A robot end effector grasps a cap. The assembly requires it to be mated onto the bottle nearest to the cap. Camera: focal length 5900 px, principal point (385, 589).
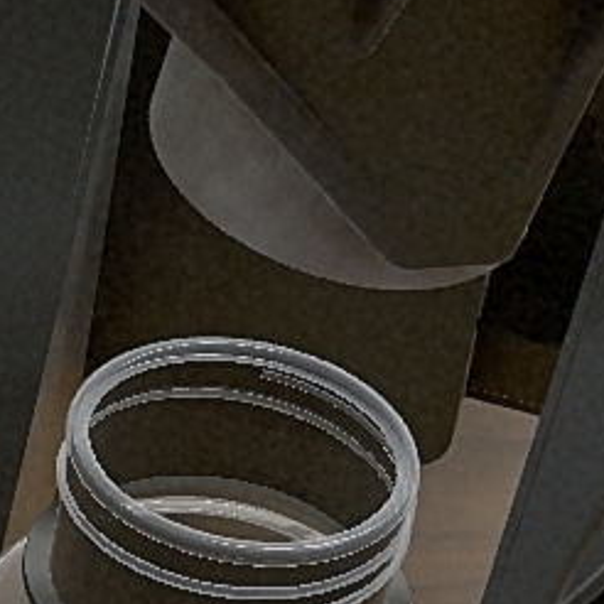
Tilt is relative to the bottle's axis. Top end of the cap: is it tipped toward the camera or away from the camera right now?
toward

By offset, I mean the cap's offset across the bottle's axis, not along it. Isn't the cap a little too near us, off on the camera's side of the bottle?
No

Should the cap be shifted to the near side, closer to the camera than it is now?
Yes

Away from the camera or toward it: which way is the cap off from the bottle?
away

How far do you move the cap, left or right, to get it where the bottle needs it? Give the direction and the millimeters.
4 mm left

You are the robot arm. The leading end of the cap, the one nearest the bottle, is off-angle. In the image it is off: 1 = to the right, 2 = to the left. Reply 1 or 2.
2

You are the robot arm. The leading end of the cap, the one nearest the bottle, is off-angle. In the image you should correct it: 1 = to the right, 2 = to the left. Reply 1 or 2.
1
